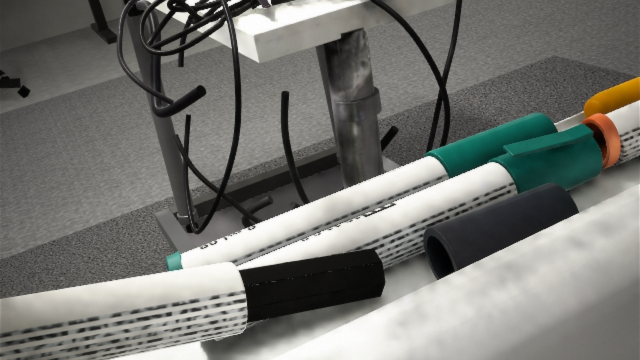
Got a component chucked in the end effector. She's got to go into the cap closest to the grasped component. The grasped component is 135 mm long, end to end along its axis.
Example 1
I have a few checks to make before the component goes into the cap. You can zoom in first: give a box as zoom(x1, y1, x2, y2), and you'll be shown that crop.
zoom(170, 30, 500, 360)
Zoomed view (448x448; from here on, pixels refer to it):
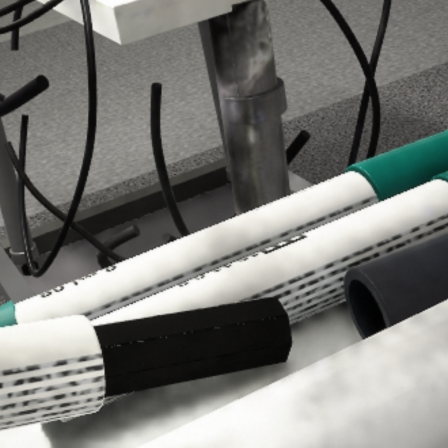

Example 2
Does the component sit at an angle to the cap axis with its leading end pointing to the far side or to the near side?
Far side

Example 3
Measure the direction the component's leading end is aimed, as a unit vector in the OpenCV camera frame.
[0.91, -0.11, 0.40]

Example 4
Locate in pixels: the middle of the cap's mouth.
(369, 313)

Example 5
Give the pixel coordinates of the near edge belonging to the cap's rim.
(382, 308)

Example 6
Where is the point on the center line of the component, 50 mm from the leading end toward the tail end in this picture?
(27, 374)

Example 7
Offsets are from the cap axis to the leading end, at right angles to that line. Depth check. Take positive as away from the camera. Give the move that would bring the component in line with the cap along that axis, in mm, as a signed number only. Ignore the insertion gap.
+2.9

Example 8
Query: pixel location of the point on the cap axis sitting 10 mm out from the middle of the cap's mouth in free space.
(326, 331)

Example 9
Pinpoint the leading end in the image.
(275, 329)
